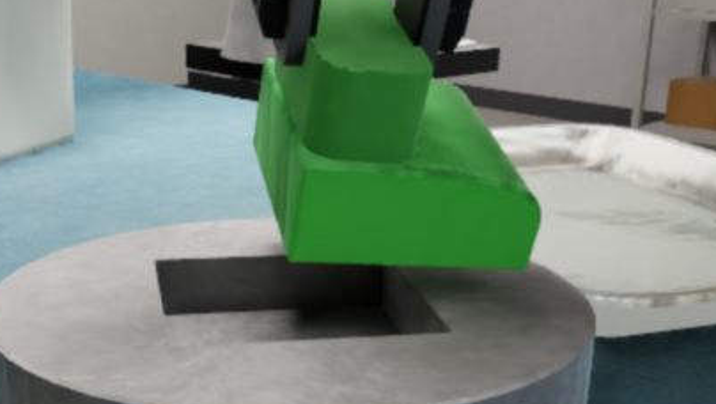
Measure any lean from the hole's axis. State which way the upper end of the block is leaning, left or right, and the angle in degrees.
Right, 8.2 degrees
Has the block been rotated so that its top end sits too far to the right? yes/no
yes
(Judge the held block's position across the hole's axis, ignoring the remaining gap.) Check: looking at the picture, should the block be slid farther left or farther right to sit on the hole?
Farther left
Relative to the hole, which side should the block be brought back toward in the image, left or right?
Left
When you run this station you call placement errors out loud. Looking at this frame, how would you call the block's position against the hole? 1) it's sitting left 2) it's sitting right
2
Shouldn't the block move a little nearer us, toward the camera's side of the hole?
Yes
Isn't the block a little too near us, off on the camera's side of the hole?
No
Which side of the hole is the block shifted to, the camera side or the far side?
The far side, 24.2 mm.
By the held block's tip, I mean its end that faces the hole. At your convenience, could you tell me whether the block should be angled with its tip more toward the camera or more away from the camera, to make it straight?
Toward
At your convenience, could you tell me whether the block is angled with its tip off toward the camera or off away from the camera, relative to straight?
Away
